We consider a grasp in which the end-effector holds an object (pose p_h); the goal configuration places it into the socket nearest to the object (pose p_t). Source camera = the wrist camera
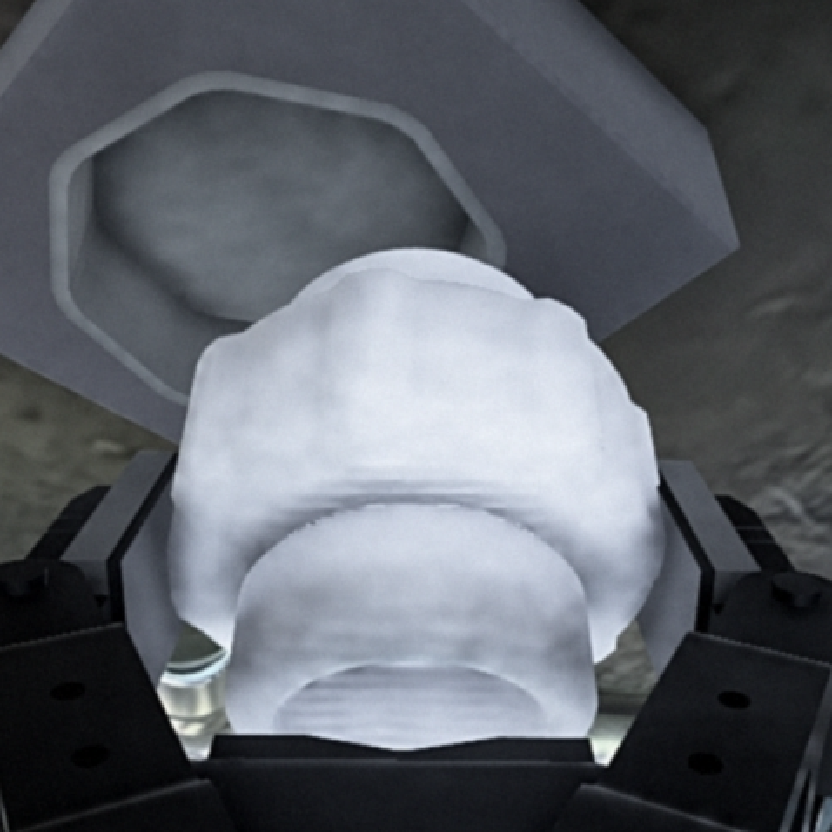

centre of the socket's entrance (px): [277, 276]
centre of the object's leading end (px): [416, 350]
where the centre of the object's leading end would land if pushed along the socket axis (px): [415, 276]
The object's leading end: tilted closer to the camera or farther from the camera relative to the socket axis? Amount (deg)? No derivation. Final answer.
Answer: farther, 3°
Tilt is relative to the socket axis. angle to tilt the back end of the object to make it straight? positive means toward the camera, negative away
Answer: -3°
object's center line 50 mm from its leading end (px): [412, 625]
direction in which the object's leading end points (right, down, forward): [-0.01, -0.74, 0.67]
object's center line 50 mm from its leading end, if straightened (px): [417, 635]
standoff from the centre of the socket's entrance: 17.0 mm
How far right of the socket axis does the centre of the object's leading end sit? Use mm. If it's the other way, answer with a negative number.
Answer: 22.5
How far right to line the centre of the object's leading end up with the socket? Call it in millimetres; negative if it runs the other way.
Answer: -22.5
